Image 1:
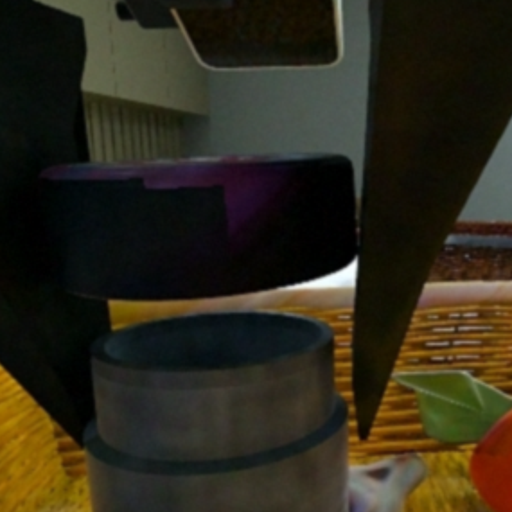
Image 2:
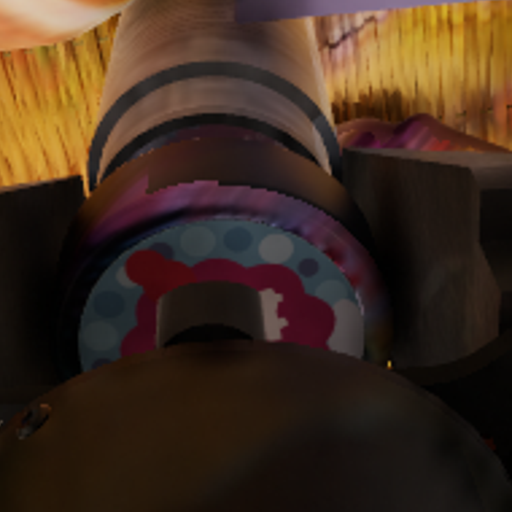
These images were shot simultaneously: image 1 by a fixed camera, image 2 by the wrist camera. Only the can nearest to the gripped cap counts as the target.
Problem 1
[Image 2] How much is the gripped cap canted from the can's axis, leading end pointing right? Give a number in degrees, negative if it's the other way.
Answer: -1

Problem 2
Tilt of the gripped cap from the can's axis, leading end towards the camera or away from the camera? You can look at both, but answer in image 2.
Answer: Away

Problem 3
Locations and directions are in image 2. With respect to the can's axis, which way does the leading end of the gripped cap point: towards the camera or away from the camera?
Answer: Away

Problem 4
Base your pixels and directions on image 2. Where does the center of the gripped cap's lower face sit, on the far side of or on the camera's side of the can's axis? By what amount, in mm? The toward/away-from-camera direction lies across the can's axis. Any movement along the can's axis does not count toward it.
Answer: Far side, 3.1 mm

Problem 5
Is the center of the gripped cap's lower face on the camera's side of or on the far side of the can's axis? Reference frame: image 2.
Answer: Far side

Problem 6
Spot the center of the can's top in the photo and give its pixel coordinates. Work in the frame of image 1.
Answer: (218, 334)

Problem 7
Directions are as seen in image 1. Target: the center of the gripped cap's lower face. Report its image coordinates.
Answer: (216, 261)

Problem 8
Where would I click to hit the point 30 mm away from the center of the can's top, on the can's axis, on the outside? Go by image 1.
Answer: (208, 156)

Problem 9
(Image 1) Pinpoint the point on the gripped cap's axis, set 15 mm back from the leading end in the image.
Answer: (206, 173)

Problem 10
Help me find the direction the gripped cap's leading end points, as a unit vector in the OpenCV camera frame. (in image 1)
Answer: [0.03, 0.96, 0.28]

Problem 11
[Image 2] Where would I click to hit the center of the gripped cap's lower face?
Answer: (219, 283)

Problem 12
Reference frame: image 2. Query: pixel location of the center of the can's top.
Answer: (214, 222)

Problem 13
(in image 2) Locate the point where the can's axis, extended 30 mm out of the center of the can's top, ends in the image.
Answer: (214, 340)

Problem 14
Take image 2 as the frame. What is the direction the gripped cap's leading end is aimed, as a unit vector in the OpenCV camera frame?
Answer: [-0.05, -0.45, 0.89]

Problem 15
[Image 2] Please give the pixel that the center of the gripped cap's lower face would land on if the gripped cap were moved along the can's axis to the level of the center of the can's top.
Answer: (219, 238)

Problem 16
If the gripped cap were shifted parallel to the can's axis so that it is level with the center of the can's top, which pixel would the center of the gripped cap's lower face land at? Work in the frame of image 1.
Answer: (220, 330)
